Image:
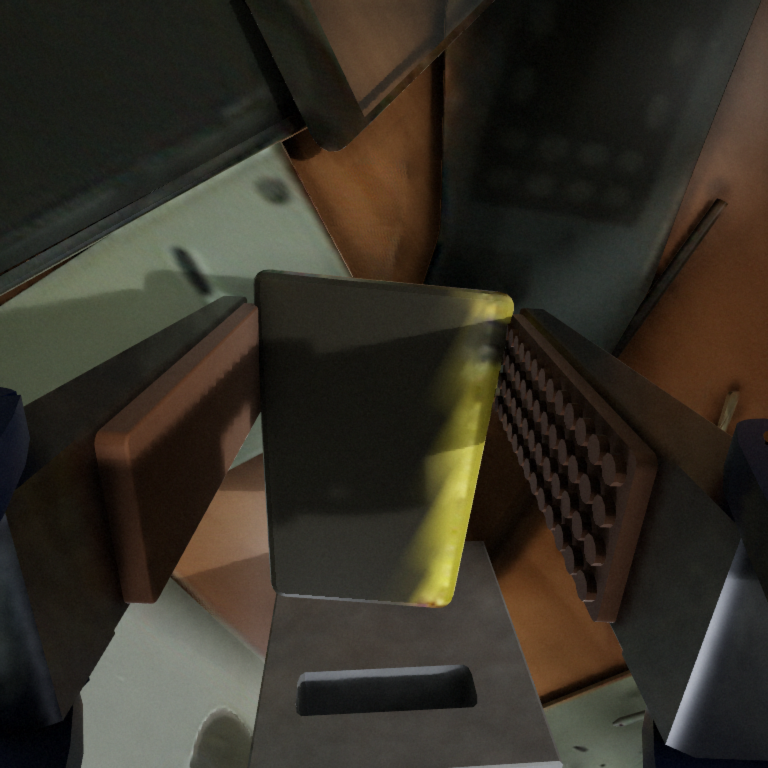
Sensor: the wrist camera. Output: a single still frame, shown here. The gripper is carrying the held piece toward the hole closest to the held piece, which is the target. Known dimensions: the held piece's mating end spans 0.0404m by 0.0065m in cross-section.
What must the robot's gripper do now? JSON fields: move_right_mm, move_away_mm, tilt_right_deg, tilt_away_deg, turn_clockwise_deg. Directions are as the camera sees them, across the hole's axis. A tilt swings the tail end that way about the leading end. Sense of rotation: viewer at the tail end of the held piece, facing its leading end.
{"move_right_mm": 5.8, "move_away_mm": 7.7, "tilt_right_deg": -4, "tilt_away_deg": -10, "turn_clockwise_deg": -4}
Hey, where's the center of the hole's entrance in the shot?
(386, 689)
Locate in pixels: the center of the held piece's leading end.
(362, 596)
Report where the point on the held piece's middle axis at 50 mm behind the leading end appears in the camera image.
(379, 366)
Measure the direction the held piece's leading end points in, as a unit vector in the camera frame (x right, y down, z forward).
[-0.08, 0.97, 0.23]
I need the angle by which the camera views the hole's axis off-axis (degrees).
36°
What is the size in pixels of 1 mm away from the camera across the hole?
3.7
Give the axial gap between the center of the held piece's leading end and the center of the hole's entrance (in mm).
39.3 mm
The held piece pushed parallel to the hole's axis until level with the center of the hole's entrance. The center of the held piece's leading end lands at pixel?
(363, 719)
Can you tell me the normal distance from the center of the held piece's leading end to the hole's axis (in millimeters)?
9.6 mm
